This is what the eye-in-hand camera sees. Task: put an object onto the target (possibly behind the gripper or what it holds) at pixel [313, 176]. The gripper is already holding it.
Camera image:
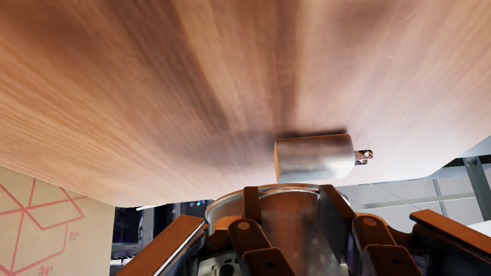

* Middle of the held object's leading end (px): [276, 210]
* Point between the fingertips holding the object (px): [286, 201]
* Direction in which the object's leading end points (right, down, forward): [-0.05, -0.86, 0.51]
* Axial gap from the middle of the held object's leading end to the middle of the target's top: 18.3 mm
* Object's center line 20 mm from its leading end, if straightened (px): [279, 241]
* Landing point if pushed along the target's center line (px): [273, 184]
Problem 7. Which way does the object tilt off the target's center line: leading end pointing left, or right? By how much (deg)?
0 degrees
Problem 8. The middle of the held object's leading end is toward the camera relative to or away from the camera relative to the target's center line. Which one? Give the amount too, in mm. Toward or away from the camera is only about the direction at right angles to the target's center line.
Hard to tell from this view: probably between 3.0 mm away and 14.0 mm away. I'd look again from closer, or from another side.
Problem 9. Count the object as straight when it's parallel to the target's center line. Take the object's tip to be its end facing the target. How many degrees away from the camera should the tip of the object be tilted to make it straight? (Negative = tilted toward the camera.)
-9°
